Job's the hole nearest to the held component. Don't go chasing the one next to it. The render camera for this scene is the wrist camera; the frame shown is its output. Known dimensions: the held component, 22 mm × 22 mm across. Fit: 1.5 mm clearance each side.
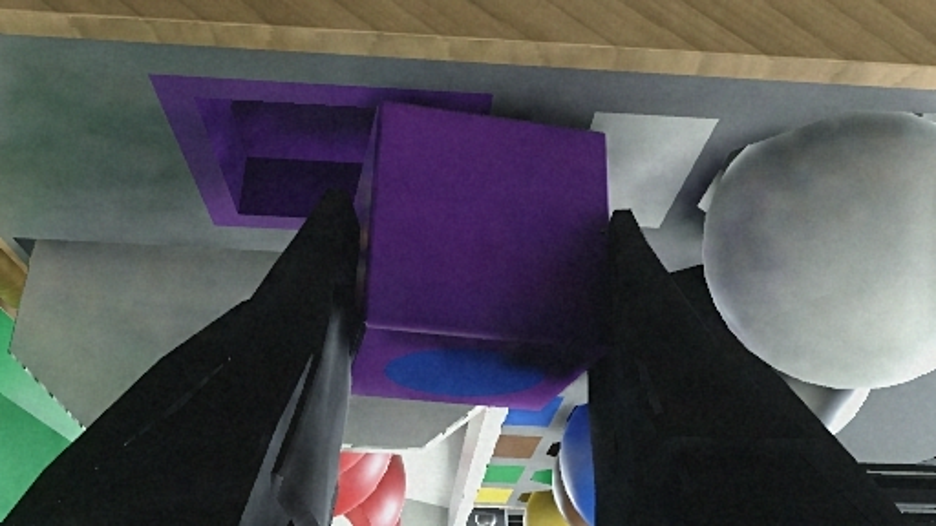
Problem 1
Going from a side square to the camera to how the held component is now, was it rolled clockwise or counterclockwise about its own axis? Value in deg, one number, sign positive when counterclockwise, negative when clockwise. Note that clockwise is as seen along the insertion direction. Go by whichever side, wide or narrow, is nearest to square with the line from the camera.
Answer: -12
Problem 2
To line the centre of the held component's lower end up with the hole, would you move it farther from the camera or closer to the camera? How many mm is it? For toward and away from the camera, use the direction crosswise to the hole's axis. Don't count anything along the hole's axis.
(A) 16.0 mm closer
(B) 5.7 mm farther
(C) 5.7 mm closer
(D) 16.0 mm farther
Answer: B
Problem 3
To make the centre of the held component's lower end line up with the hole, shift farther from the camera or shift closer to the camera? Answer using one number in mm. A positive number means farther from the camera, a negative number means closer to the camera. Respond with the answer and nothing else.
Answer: +5.7
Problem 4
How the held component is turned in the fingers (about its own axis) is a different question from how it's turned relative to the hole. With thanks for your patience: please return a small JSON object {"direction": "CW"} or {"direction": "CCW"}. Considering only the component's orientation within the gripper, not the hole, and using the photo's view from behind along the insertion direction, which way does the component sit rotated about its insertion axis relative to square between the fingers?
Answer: {"direction": "CW"}
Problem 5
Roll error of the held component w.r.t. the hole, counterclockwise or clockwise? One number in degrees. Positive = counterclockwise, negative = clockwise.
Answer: -8
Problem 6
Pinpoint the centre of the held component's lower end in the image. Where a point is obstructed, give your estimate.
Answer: [470, 169]
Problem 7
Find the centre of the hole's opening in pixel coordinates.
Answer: [335, 168]
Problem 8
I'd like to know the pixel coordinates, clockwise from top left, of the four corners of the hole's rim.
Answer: [194, 95], [459, 113], [445, 226], [234, 213]
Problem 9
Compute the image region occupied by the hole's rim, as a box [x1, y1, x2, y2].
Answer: [194, 95, 459, 226]
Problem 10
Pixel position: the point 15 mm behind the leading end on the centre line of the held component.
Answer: [466, 304]
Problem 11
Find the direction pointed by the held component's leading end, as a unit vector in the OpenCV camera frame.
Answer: [0.03, -0.91, 0.40]
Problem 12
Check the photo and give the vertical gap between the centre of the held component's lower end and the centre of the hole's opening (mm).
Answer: 2.0
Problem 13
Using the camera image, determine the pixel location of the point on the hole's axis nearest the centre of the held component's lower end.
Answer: [333, 185]
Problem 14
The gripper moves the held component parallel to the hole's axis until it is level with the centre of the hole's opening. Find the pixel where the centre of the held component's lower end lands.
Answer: [471, 152]
